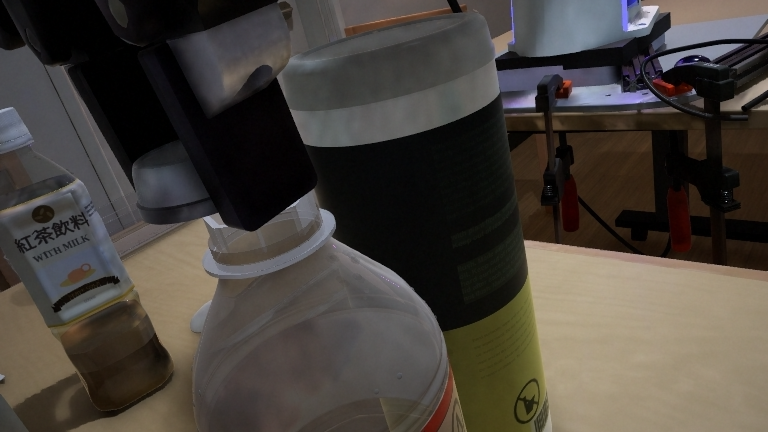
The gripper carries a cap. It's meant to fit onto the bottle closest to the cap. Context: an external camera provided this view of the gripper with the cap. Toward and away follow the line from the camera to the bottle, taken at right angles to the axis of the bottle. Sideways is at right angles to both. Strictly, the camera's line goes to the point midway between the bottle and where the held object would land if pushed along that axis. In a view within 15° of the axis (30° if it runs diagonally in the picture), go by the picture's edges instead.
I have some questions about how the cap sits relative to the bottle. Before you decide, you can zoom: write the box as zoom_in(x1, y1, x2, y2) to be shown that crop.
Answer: zoom_in(80, 10, 430, 360)
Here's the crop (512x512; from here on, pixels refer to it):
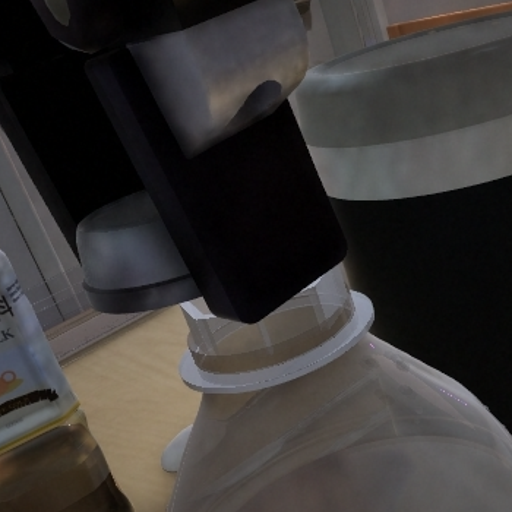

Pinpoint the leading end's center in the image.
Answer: (190, 270)

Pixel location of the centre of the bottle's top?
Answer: (258, 281)

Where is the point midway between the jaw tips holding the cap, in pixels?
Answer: (219, 280)

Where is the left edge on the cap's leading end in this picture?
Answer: (90, 302)

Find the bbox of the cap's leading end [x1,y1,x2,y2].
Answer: [91, 232, 284, 315]

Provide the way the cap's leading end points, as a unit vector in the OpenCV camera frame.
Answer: [0.22, 0.89, 0.39]

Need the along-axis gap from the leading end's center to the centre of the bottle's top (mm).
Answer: 3.9 mm

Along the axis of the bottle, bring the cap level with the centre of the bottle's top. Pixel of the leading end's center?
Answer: (199, 293)

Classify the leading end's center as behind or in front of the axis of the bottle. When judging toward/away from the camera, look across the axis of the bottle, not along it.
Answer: behind

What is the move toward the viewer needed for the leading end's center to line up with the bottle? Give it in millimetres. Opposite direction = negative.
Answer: 4.3

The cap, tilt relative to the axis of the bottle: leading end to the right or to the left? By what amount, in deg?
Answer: left, 1 degree
